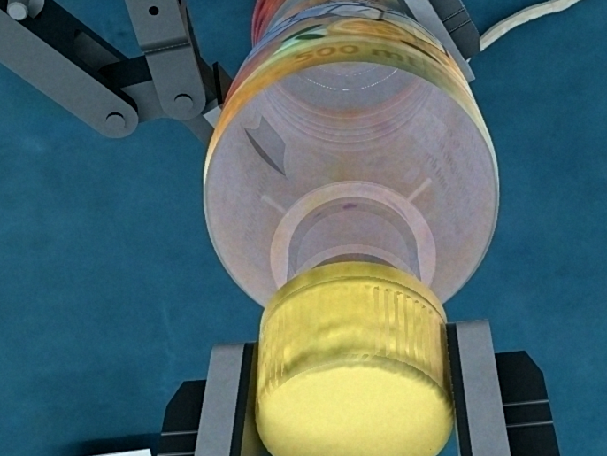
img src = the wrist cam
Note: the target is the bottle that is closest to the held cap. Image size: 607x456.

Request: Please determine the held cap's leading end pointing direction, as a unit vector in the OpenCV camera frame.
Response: [-0.01, -0.64, 0.76]

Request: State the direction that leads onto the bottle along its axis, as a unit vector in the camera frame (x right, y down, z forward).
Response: [0.00, -0.44, 0.90]

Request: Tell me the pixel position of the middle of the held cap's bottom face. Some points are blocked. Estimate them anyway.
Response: (353, 333)

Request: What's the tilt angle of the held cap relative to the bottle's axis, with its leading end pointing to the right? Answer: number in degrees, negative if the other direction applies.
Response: 0

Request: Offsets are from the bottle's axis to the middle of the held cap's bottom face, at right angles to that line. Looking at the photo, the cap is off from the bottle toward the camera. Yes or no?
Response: Yes

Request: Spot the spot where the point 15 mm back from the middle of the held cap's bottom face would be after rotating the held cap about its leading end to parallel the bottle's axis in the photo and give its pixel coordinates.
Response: (354, 382)

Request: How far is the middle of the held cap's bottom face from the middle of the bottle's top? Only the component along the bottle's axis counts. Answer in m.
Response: 0.0167 m

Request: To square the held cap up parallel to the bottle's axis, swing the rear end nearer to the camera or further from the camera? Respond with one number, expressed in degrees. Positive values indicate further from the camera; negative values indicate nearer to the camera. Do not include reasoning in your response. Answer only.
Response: -14

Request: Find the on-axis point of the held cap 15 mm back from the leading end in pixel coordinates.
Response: (354, 401)

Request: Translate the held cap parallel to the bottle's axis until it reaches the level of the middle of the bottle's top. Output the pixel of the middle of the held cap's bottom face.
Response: (353, 285)

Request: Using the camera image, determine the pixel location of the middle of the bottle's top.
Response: (354, 308)
